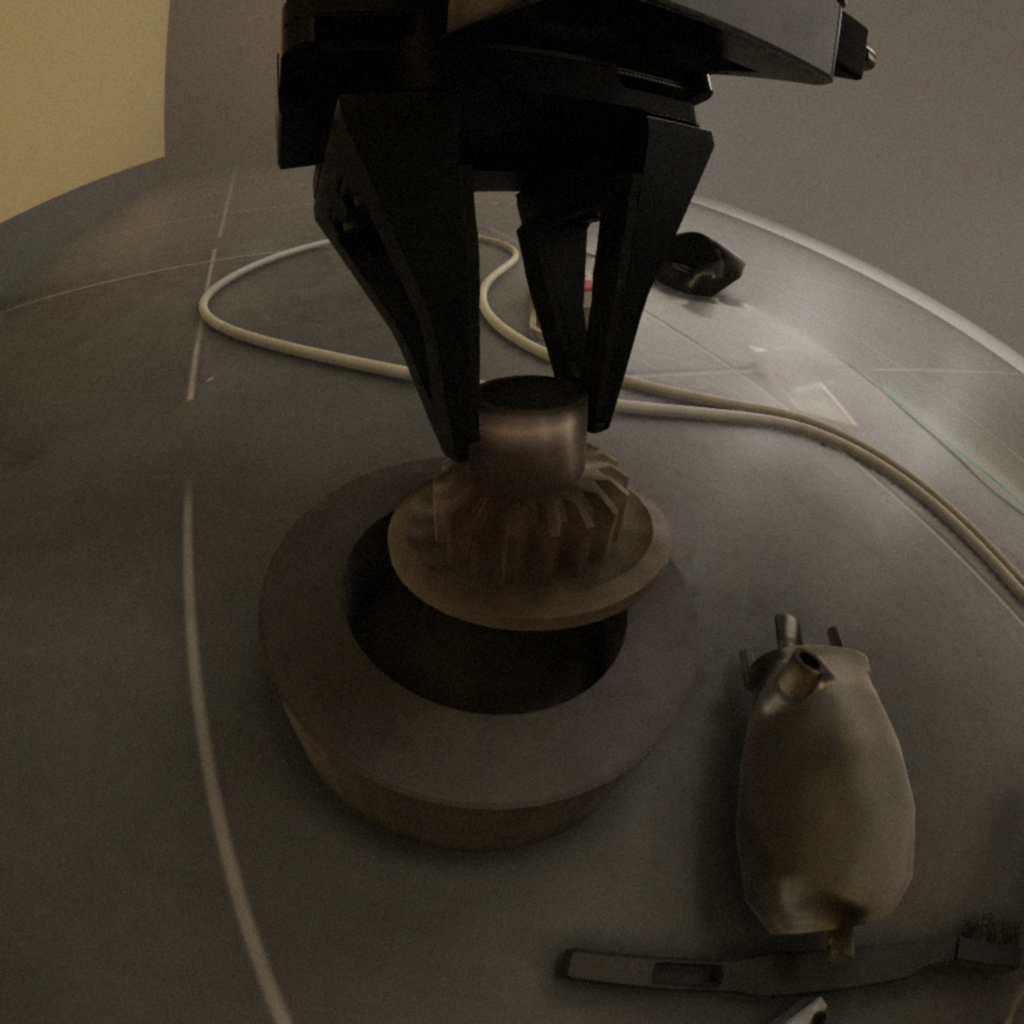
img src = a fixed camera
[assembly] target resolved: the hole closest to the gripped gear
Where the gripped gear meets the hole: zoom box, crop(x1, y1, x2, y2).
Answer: crop(260, 280, 840, 860)
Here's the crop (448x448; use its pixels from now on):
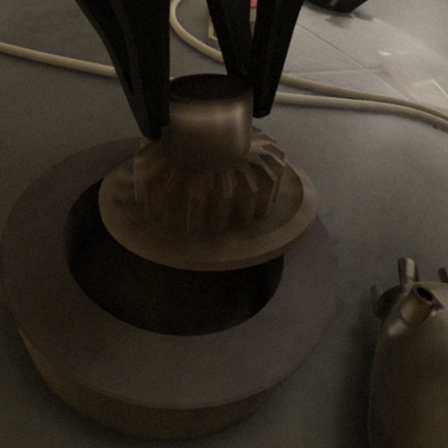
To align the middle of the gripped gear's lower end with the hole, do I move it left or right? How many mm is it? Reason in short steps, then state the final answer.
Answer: Leading end at (206, 199), hole at (174, 236)
Gap along the axis ≈ 9.9 mm
Pushed straight in, it lands at (202, 217)
Its miss has a component of 24.3 px right
Scale that way ≈ 2.61 px/mm
Offset = 24.3 / 2.61 = 9.3 mm
So: 9.3 mm left
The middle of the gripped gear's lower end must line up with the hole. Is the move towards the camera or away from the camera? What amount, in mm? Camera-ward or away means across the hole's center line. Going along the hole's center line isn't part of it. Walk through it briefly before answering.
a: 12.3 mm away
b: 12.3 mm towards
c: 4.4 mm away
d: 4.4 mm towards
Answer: Leading end at (206, 199), hole at (174, 236)
Gap along the axis ≈ 9.9 mm
Pushed straight in, it lands at (202, 217)
Its miss has a component of 23.5 px away from the camera
Scale that way ≈ 1.91 px/mm
Offset = 23.5 / 1.91 = 12.3 mm
So: b
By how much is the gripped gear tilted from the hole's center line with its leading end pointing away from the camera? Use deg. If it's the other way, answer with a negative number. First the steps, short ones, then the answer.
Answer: Leading end at (206, 199)
30 mm back along its center line: (205, 127)
If it were straight, that would be at (220, 134)
The difference has a component of 6.1 px away from the camera
At about 1.63 px/mm, that's 6.1 / 1.63 = 3.7 mm
Its top leans asin(3.7 / 30) = 7° that way, so its leading end points towards the camera
So: -7
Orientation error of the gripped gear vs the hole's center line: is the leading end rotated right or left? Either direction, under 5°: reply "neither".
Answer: right
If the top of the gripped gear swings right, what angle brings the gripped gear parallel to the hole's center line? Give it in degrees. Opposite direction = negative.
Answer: 10
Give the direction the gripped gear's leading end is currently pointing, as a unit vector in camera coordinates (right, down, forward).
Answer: [0.03, 0.84, 0.54]
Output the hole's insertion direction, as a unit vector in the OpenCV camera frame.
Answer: [-0.13, 0.75, 0.65]
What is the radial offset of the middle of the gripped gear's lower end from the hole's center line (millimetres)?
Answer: 15.5
